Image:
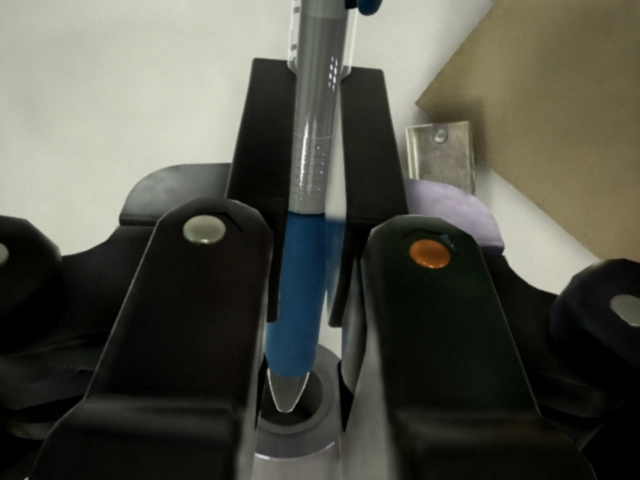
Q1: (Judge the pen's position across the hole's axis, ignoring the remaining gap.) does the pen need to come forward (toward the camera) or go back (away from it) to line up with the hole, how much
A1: back, 4.0 mm
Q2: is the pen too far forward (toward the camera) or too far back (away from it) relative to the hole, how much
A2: too far forward, 4.0 mm
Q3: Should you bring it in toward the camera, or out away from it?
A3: Out away from it
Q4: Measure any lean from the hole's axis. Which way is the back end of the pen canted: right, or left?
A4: It's canted right.
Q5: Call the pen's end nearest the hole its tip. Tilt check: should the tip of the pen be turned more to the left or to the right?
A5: right
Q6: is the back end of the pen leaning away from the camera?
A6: yes
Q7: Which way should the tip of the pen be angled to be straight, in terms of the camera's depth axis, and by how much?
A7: Away from the camera, 8°
